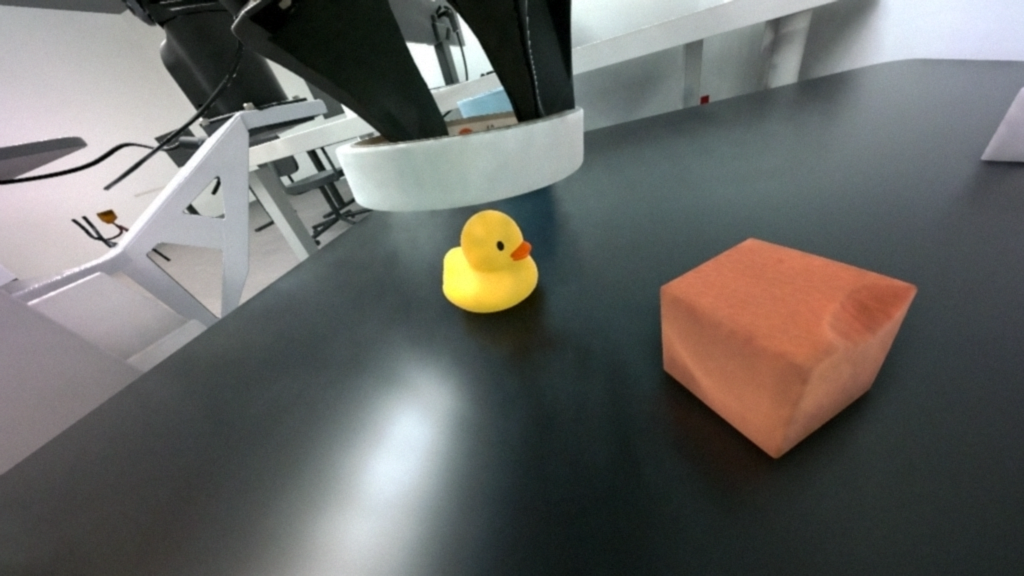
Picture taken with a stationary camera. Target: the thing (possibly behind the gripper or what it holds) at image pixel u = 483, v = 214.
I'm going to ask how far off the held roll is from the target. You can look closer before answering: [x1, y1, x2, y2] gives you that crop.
[270, 0, 630, 360]
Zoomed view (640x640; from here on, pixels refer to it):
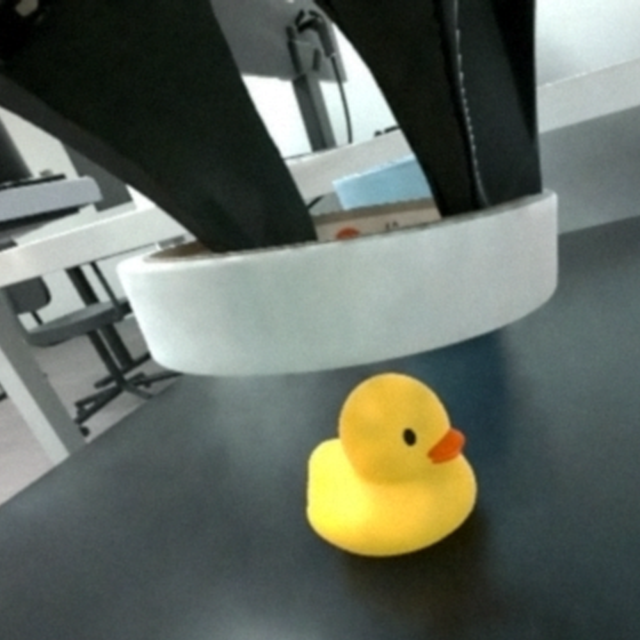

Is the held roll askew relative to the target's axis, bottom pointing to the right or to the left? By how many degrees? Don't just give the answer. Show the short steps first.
Bottom at (357, 309)
10 mm back along its center line: (348, 262)
If it were straight, that would be at (343, 263)
The difference has a component of 5.4 px to the right
At about 4.58 px/mm, that's 5.4 / 4.58 = 1.2 mm
Its tail end leans asin(1.2 / 10) = 7° that way, so its bottom points to the left
Answer: Left, 7°

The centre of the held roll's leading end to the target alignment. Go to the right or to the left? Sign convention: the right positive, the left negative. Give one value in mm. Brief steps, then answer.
Bottom at (357, 309), target at (379, 381)
Gap along the axis ≈ 17.5 mm
Pushed straight on, it lands at (380, 380)
Its miss has a component of 1.9 px to the right
Scale that way ≈ 4.08 px/mm
Offset = 1.9 / 4.08 = 0.5 mm
Answer: -0.5
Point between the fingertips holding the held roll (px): (385, 267)
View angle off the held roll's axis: 78°
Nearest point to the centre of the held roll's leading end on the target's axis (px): (356, 310)
